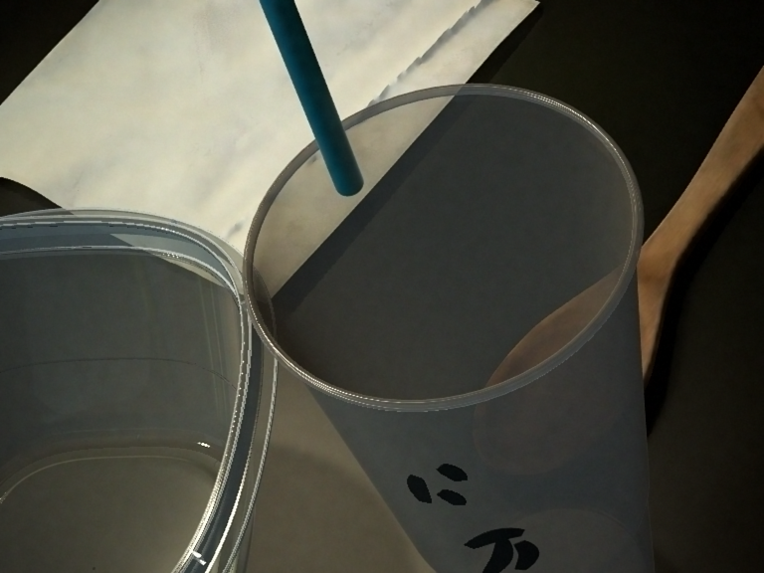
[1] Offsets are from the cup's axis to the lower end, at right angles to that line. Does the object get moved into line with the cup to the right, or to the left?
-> right
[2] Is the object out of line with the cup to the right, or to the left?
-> left
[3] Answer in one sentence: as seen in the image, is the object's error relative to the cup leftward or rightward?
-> Its error is leftward.
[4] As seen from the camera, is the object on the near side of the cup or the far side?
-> far
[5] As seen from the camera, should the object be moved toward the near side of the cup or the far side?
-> near
